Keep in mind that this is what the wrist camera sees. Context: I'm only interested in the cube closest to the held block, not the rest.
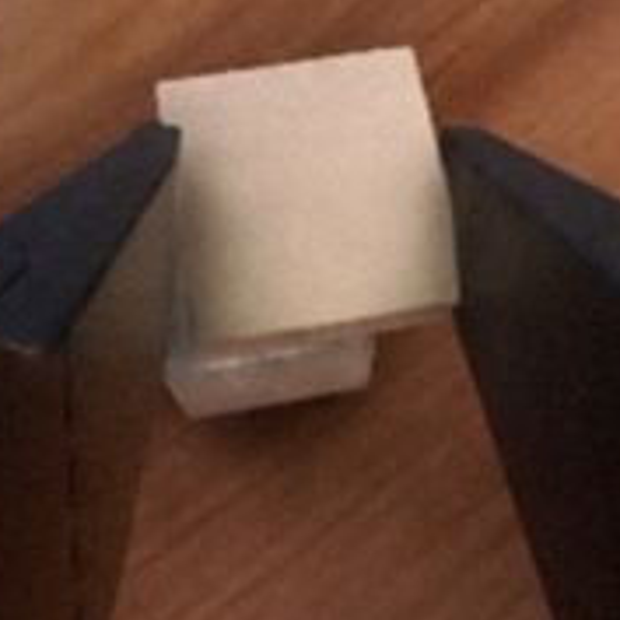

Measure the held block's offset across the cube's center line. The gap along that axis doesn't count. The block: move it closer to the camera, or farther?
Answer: Farther
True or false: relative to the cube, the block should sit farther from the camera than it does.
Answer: True
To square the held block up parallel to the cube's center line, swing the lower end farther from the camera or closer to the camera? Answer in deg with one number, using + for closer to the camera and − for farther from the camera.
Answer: 7
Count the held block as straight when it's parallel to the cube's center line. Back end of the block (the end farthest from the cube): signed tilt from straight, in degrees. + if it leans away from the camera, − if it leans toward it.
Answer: -7°
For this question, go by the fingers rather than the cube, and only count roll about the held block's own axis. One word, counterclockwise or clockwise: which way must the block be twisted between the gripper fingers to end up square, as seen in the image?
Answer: clockwise
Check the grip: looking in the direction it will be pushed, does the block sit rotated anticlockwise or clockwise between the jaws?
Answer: It sits rotated anticlockwise between the jaws.
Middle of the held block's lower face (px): x=298, y=220
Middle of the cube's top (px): x=252, y=254
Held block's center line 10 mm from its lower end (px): x=305, y=199
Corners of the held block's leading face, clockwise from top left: x=160, y=126, x=390, y=91, x=445, y=321, x=195, y=364
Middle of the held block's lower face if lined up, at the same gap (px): x=245, y=203
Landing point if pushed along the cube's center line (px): x=298, y=269
